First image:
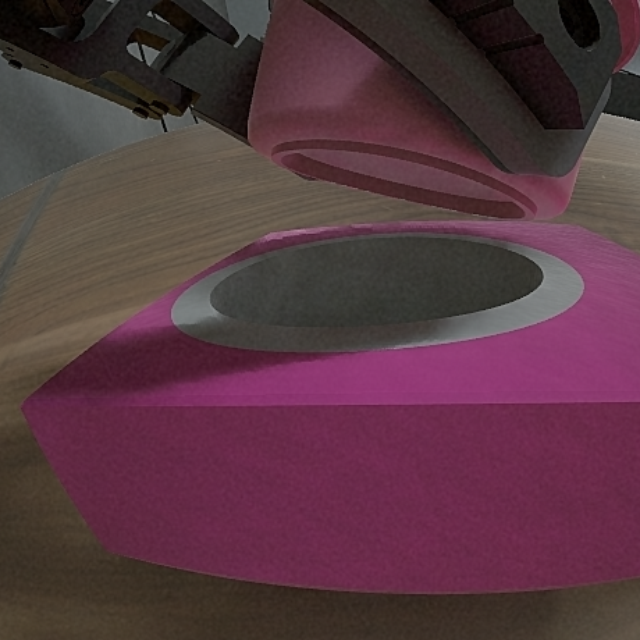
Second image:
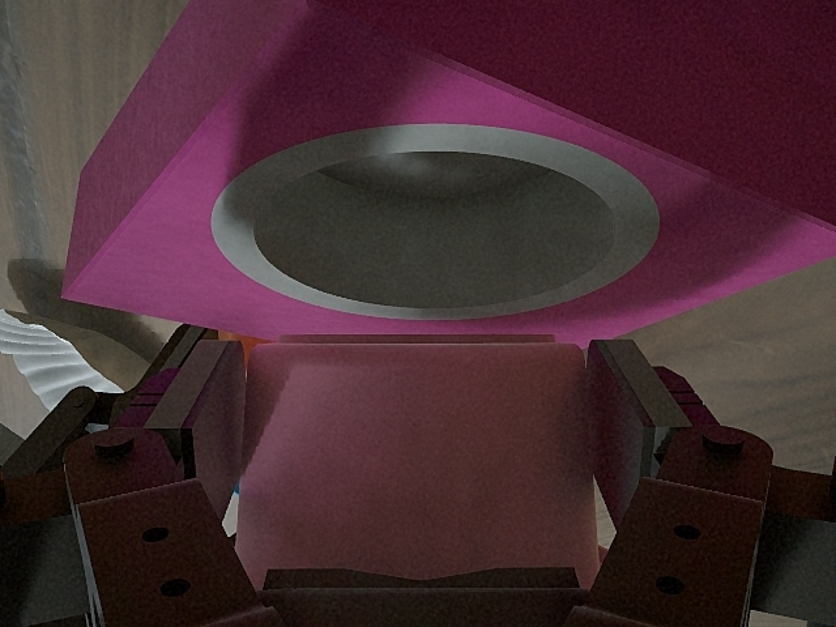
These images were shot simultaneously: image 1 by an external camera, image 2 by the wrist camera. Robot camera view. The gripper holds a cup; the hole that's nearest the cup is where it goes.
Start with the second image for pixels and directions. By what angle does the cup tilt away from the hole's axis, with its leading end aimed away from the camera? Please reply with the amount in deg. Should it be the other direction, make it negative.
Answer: -19

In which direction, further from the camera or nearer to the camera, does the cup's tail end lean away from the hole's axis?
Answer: Further

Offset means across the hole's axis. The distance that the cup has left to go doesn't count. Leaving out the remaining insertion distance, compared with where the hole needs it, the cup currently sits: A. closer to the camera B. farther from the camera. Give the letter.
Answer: B

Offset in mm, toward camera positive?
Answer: -5 mm
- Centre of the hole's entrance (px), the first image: (374, 265)
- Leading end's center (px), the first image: (403, 186)
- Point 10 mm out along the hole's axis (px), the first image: (370, 213)
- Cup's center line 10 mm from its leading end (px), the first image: (414, 136)
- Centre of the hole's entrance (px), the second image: (434, 244)
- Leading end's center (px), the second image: (416, 334)
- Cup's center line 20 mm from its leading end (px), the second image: (416, 448)
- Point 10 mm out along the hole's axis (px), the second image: (434, 297)
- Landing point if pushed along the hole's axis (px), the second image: (417, 257)
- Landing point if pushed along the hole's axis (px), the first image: (407, 263)
